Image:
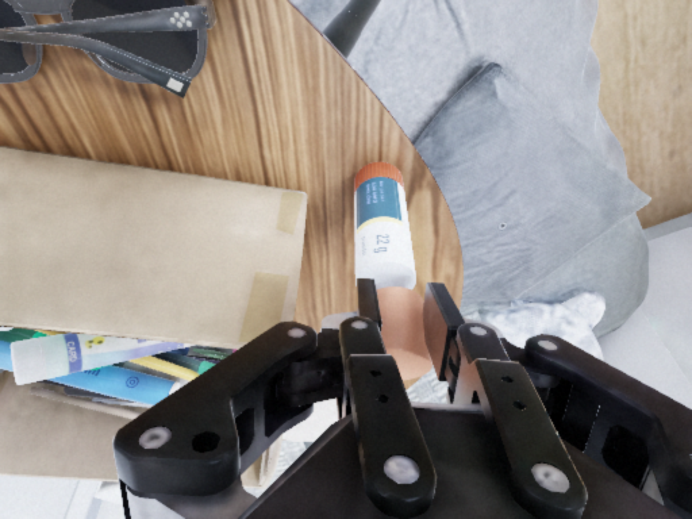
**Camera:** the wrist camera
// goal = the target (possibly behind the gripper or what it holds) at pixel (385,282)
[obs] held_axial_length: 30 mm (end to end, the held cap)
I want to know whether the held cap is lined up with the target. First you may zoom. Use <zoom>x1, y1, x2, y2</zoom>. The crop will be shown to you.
<zoom>290, 240, 460, 410</zoom>
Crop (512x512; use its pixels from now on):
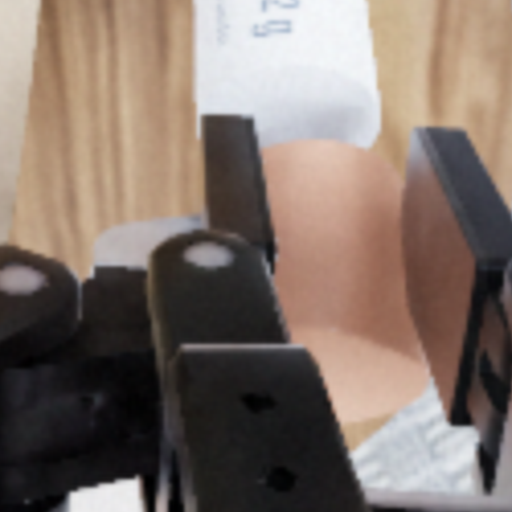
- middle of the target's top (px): (288, 125)
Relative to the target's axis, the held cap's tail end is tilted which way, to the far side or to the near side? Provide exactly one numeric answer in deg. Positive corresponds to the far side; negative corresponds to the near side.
0
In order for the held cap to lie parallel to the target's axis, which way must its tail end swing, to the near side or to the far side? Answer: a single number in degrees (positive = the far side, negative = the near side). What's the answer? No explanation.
0
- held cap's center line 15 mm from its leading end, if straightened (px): (315, 286)
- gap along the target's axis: 8.4 mm
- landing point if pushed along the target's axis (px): (304, 153)
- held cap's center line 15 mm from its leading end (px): (314, 287)
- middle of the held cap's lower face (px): (308, 198)
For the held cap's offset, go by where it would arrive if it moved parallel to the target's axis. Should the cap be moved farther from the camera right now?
No
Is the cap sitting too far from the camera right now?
Yes
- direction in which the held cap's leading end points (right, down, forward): [0.02, -0.74, 0.68]
